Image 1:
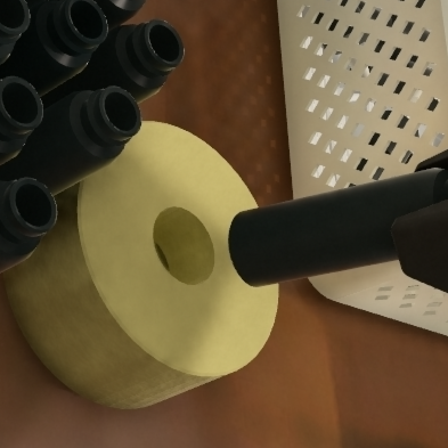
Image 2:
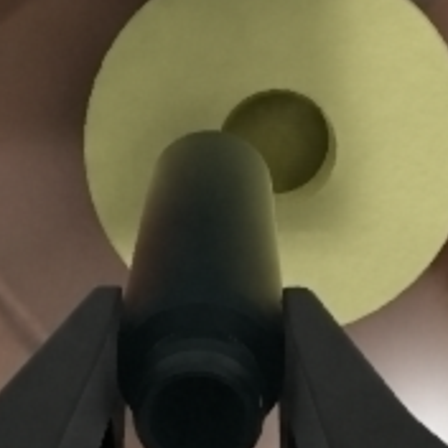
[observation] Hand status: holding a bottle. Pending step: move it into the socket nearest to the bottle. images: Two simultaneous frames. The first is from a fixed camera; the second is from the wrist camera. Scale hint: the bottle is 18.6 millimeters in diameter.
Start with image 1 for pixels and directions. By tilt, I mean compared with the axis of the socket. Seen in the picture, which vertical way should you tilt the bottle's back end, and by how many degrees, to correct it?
Up, 11°
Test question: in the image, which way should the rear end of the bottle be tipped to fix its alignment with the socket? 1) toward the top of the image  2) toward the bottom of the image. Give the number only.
1
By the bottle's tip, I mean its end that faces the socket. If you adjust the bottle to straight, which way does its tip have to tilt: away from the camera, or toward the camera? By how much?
Away from the camera, 6 degrees
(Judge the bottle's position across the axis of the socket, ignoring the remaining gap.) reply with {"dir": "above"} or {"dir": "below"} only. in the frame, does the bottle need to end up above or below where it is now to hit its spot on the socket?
{"dir": "above"}
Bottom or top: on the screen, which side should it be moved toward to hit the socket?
top
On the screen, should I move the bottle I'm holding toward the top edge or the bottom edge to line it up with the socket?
top
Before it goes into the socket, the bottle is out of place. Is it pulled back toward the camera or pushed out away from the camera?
Pulled back
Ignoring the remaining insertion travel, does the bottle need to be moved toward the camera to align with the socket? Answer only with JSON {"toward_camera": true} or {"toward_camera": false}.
{"toward_camera": false}
